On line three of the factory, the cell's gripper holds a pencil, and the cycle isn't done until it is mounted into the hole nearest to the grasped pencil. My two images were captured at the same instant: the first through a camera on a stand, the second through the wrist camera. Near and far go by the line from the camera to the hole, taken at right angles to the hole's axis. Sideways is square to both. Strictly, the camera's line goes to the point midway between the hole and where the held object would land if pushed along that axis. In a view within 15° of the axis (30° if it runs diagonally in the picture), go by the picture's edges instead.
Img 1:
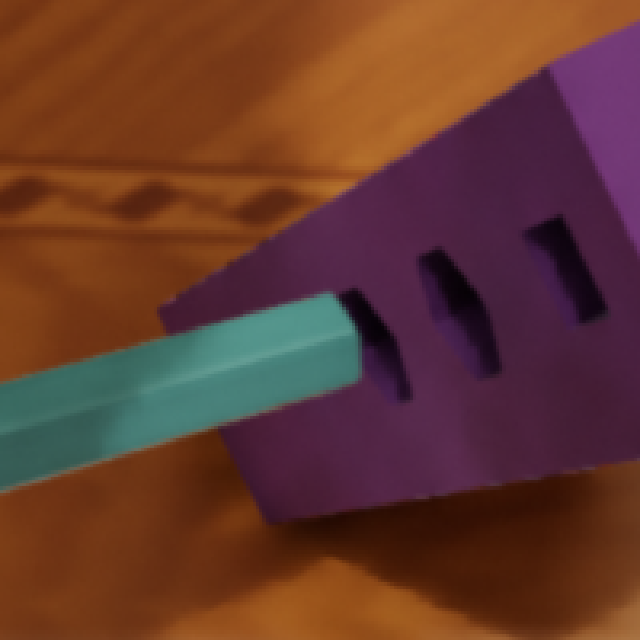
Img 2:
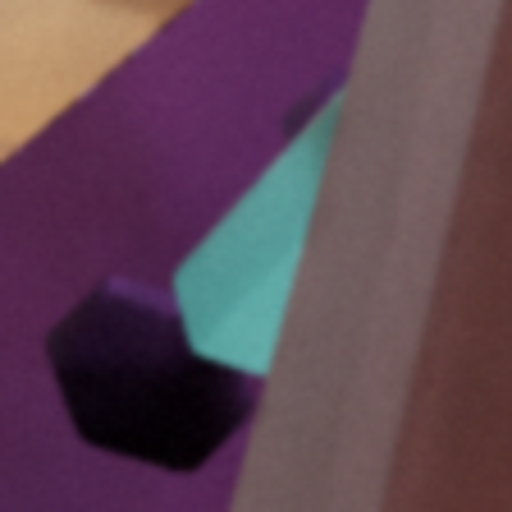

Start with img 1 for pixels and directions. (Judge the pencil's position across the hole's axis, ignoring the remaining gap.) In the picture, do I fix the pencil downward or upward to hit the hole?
Fix it downward in the picture.
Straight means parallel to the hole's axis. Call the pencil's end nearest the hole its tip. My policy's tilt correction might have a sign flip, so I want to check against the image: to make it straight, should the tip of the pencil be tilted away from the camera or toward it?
The tip should be tilted toward the camera.
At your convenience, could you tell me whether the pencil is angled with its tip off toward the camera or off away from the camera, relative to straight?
Away
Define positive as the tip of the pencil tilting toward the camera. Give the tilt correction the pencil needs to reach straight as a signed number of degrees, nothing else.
11
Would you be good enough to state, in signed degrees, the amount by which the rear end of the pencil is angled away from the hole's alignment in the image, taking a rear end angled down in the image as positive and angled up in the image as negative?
-9°
